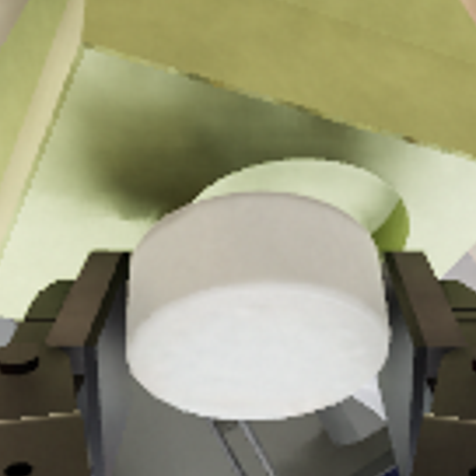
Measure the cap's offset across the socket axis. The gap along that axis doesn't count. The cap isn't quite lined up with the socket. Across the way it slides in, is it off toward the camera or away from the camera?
toward

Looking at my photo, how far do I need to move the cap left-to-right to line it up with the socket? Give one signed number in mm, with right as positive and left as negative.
+6.9 mm

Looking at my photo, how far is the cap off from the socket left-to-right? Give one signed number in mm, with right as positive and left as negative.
-6.9 mm
